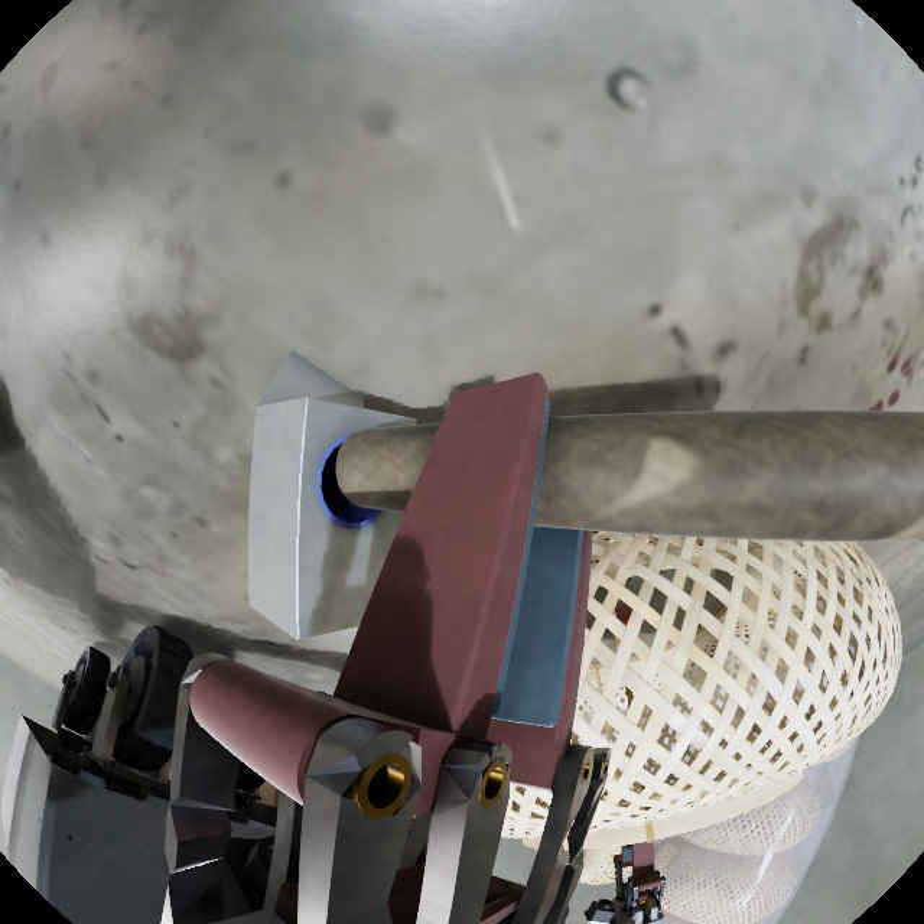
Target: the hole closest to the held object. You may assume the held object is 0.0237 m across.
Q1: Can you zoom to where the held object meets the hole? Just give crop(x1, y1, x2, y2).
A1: crop(300, 270, 670, 640)
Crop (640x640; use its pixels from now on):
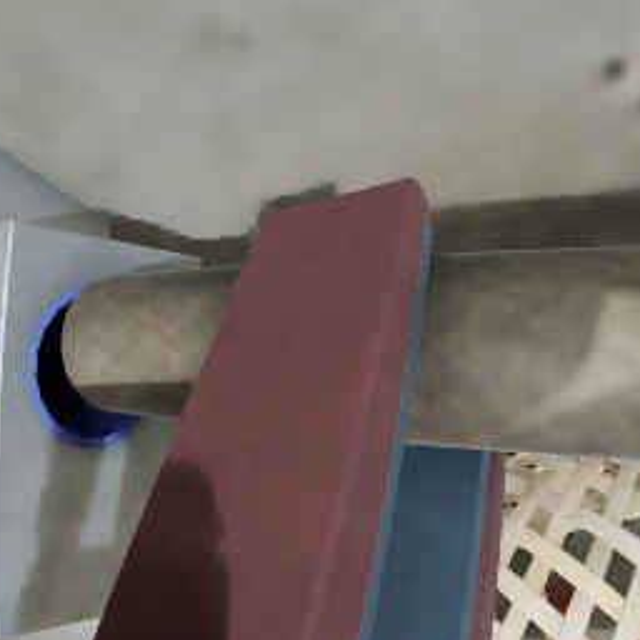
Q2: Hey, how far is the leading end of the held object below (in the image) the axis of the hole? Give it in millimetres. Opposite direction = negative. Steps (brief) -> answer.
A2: Leading end at (110, 342), hole at (97, 366)
Gap along the axis ≈ 0.4 mm
Pushed straight in, it lands at (108, 342)
Its miss has a component of 24.3 px up in the image
Scale that way ≈ 5.67 px/mm
Offset = 24.3 / 5.67 = 4.3 mm
=> -4.3
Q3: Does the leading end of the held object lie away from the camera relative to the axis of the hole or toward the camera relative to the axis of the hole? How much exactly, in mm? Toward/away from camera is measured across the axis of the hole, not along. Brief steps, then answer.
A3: Leading end at (110, 342), hole at (97, 366)
Gap along the axis ≈ 0.4 mm
Pushed straight in, it lands at (108, 342)
Its miss has a component of 9.9 px away from the camera
Scale that way ≈ 4.42 px/mm
Offset = 9.9 / 4.42 = 2.2 mm
=> 2.2 mm away
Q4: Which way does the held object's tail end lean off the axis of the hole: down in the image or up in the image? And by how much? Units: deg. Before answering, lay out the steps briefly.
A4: Leading end at (110, 342)
50 mm back along its center line: (349, 348)
If it were straight, that would be at (350, 357)
The difference has a component of 9.2 px up in the image
At about 7.61 px/mm, that's 9.2 / 7.61 = 1.2 mm
Its tail end leans asin(1.2 / 50) = 1° that way, so its leading end points down in the image
=> 1° up
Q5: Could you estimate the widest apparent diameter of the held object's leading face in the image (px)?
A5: 129
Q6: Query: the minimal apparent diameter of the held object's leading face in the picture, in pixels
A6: 101
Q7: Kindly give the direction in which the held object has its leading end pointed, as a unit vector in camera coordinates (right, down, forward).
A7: [-0.78, -0.01, 0.62]
